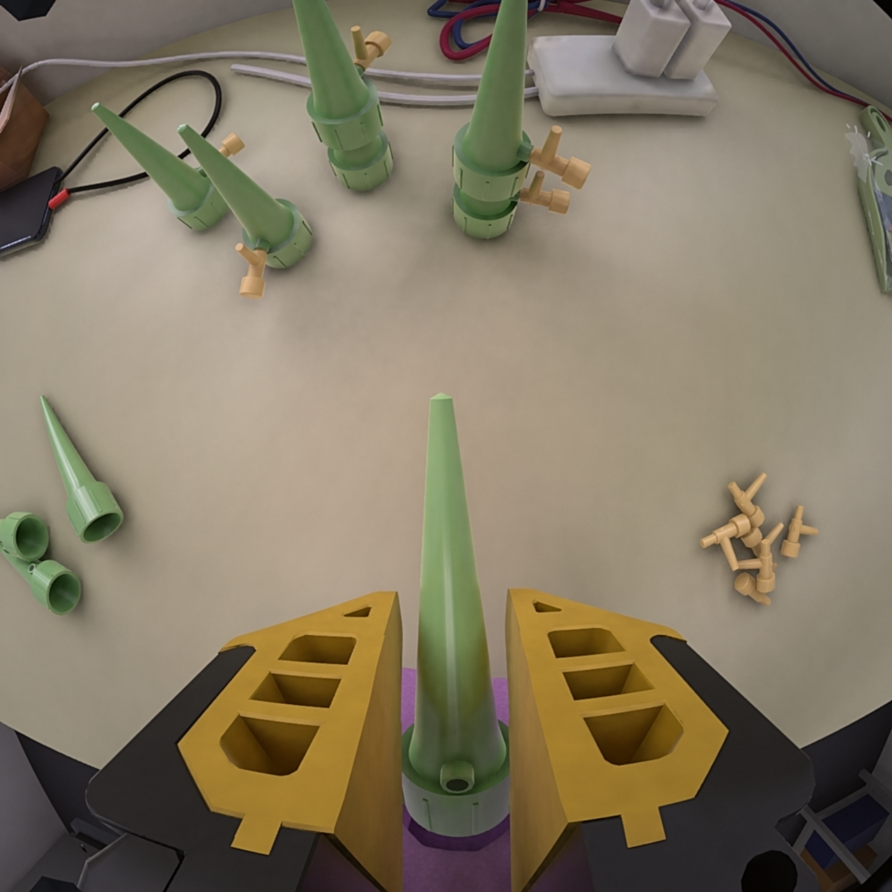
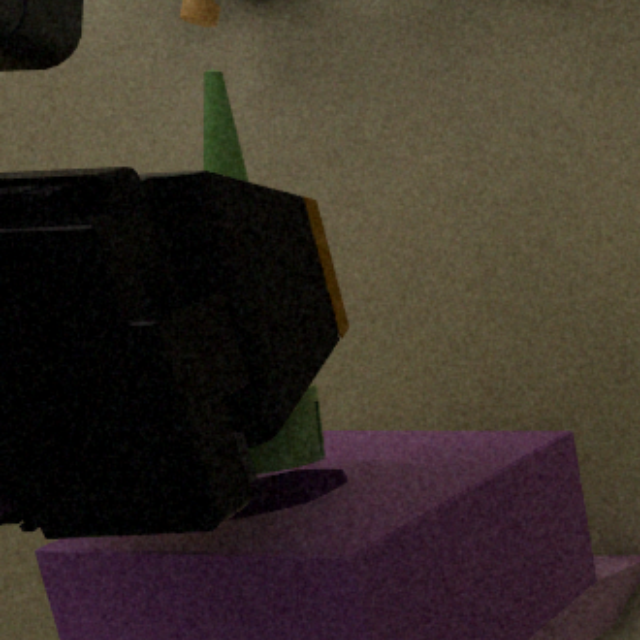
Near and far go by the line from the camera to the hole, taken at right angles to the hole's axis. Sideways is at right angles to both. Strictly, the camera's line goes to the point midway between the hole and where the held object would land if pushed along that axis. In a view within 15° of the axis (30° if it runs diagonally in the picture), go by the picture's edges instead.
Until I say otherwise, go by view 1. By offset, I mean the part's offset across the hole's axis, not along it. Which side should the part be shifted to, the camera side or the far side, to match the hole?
The far side, 2.7 mm.
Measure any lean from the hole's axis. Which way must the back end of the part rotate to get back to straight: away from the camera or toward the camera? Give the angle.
Toward the camera, 8.2°
